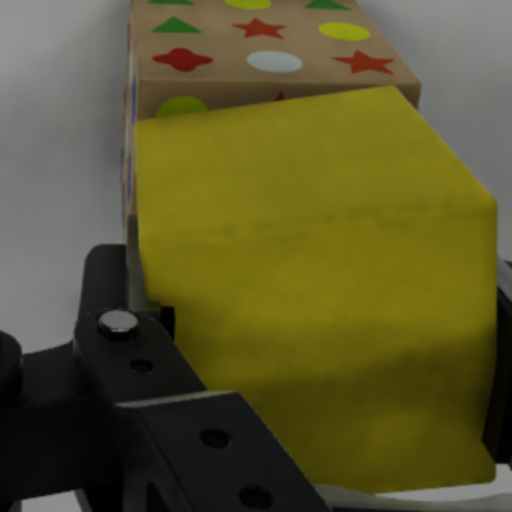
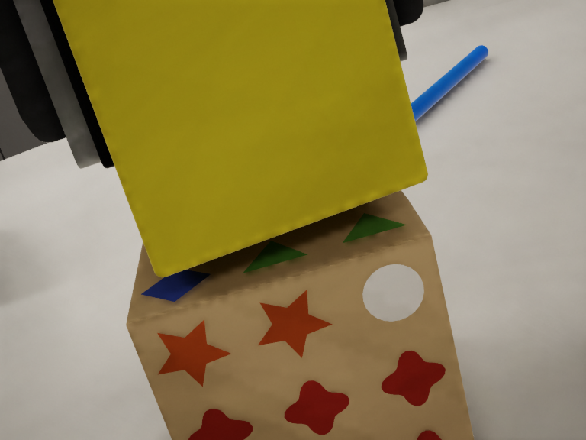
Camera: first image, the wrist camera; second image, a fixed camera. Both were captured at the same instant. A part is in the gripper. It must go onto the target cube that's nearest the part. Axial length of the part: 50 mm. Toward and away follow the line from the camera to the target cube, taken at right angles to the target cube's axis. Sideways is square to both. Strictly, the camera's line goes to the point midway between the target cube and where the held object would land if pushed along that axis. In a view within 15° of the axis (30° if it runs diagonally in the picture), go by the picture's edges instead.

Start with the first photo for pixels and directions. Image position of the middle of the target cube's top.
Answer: (267, 204)
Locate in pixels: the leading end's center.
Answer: (273, 217)
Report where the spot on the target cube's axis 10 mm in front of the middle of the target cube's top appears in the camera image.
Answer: (276, 231)
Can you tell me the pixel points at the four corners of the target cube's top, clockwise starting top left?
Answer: (139, 79), (427, 85), (378, 313), (127, 307)
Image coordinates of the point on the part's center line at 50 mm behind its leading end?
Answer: (327, 370)
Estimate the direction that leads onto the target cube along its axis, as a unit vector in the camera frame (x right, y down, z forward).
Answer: [0.01, -0.46, 0.89]
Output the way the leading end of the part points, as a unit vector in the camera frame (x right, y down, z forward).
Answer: [0.04, -0.37, 0.93]
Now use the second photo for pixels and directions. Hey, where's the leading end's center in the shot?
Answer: (267, 201)
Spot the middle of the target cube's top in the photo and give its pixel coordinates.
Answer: (268, 217)
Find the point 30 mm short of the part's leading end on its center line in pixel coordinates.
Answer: (220, 52)
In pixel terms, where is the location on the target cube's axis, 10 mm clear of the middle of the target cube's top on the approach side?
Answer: (255, 171)
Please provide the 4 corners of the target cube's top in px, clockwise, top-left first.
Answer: (147, 206), (371, 144), (436, 232), (123, 319)
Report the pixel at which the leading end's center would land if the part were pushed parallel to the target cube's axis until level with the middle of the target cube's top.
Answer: (272, 217)
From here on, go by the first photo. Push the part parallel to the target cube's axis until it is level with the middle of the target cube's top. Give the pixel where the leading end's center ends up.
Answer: (270, 207)
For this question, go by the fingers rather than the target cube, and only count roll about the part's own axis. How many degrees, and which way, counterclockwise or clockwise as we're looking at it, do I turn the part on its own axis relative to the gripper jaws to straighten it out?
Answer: 10 degrees clockwise
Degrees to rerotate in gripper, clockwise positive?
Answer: +10°
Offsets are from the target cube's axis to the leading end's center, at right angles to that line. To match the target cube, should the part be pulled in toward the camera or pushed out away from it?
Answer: Pulled in
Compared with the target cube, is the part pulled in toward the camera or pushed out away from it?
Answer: Pushed out
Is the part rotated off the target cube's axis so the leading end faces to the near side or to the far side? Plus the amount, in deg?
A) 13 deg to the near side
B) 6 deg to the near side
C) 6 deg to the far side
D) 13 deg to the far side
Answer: C
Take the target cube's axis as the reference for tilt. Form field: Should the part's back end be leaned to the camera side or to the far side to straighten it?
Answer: The back end should be leaned 6° to the far side.
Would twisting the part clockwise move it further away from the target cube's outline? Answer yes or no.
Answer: No
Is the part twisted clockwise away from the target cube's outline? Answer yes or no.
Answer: No
